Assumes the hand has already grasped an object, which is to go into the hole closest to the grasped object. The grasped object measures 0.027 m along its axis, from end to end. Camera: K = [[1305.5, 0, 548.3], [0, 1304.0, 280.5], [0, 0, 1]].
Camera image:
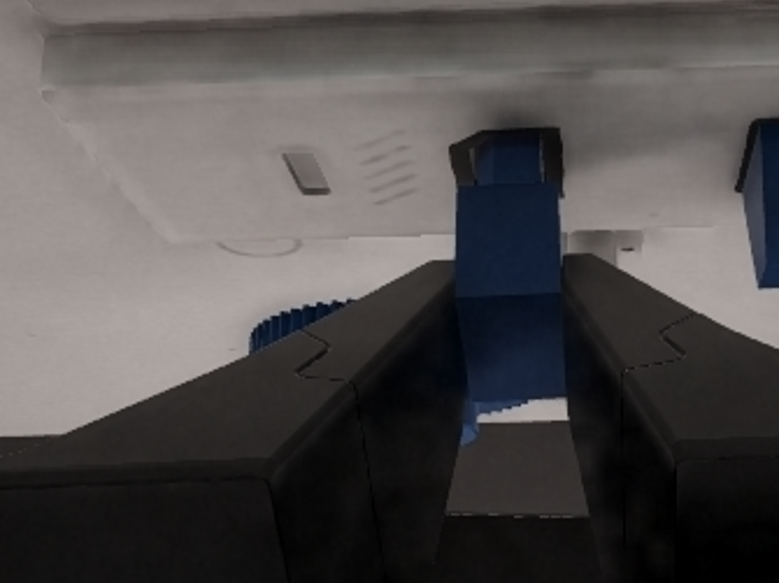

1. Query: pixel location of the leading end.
(512, 179)
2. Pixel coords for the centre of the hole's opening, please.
(508, 167)
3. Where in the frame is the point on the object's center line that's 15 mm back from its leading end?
(513, 270)
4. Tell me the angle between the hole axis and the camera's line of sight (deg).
66 degrees
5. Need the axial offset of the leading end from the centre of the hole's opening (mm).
5 mm
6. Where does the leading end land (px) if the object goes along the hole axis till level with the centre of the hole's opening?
(512, 145)
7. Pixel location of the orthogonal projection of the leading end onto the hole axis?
(508, 199)
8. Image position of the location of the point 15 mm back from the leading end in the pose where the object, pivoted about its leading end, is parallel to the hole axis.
(514, 289)
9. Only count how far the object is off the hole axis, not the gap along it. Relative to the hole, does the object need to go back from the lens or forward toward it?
Back from the lens, 7 mm.
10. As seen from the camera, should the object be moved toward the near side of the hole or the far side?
far
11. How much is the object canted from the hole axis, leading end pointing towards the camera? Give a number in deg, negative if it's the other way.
-19
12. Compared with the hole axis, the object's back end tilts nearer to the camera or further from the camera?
nearer
